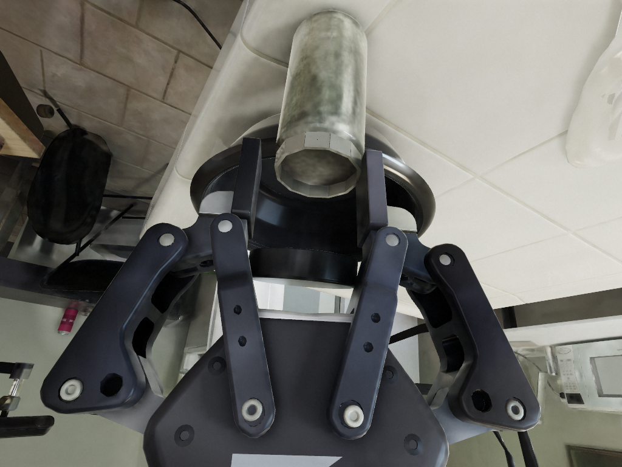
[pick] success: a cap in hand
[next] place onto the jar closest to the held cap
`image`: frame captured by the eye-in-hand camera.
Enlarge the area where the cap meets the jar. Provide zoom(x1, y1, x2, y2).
zoom(180, 100, 410, 330)
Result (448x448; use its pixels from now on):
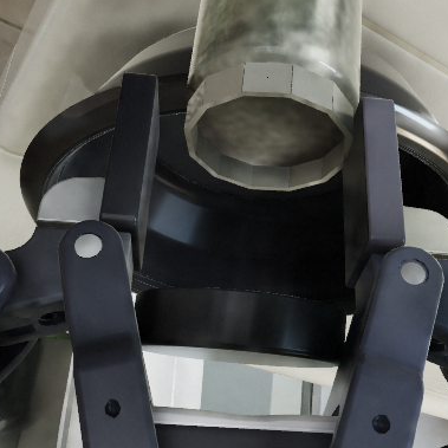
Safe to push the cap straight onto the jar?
Not yet. Swing the cap's tail end 14° to the near side, pivoting on its leading end. Shift the cap 2.6 mm right and 6.2 mm to the near side. Then slide it straight on.
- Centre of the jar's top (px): (268, 146)
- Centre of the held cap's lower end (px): (241, 305)
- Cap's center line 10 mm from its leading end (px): (237, 352)
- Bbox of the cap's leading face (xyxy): [136, 286, 346, 320]
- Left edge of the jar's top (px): (184, 138)
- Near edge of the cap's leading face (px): (242, 289)
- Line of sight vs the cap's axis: 82°
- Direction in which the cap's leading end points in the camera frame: [0.09, -0.98, 0.20]
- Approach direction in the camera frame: [0.08, -0.90, 0.43]
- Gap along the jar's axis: 37.0 mm
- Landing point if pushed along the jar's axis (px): (255, 160)
